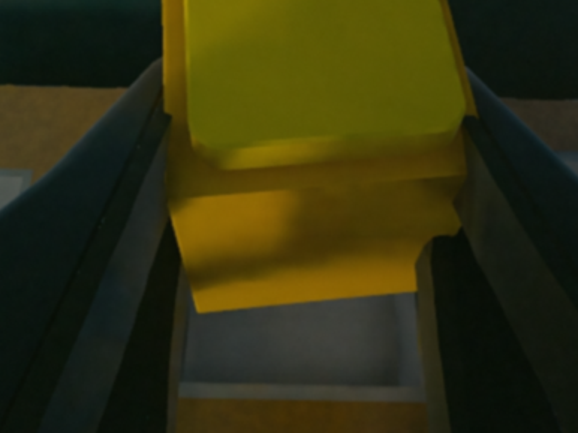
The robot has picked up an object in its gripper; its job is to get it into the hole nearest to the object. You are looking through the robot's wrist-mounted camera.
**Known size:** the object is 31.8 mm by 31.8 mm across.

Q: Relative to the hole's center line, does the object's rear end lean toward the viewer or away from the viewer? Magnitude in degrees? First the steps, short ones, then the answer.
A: If it were straight, the object would be seen about 24° from end-on
It's seen about 24° from end-on
Its rear end leans 24 - 24 = 0°
So: 0°
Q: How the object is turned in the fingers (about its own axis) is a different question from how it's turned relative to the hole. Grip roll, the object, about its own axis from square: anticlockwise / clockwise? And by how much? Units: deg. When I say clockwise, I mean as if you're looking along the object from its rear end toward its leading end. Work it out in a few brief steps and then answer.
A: Across its leading end, its midline runs from (193, 205) to (403, 187)
Square in the fingers, that would run from (193, 193) to (405, 199)
So it's rolled about 7° anticlockwise
So: 7° anticlockwise
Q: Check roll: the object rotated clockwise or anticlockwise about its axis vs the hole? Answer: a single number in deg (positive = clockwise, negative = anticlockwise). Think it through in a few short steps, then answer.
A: Across its leading end, its midline runs from (193, 205) to (403, 187)
Matched to the hole, that would run from (193, 193) to (405, 200)
So it's rolled about 7° anticlockwise
So: -7
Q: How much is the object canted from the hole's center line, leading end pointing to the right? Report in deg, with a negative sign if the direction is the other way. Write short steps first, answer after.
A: Leading end at (300, 196)
30 mm back along its center line: (310, 92)
If it were straight, that would be at (305, 90)
The difference has a component of 4.9 px to the right
At about 8.61 px/mm, that's 4.9 / 8.61 = 0.6 mm
Its rear end leans asin(0.6 / 30) = 1° that way, so its leading end points to the left
So: -1
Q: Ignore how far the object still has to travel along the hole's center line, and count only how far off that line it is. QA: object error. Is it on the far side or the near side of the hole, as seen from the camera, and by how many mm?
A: Far side, 6.1 mm
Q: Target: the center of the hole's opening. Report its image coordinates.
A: (295, 259)
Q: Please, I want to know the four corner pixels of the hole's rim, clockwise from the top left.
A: (188, 151), (405, 157), (420, 387), (163, 382)
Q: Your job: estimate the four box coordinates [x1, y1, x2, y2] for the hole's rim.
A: [163, 151, 420, 387]
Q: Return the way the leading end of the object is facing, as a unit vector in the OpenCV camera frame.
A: [-0.05, 0.53, 0.85]
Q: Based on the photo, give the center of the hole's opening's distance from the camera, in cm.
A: 12.2 cm
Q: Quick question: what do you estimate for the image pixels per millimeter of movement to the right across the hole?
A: 6.3
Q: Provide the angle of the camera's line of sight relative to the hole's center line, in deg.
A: 19
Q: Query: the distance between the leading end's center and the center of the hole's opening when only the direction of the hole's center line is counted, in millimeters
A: 10.6
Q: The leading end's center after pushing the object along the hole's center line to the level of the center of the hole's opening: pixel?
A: (298, 223)
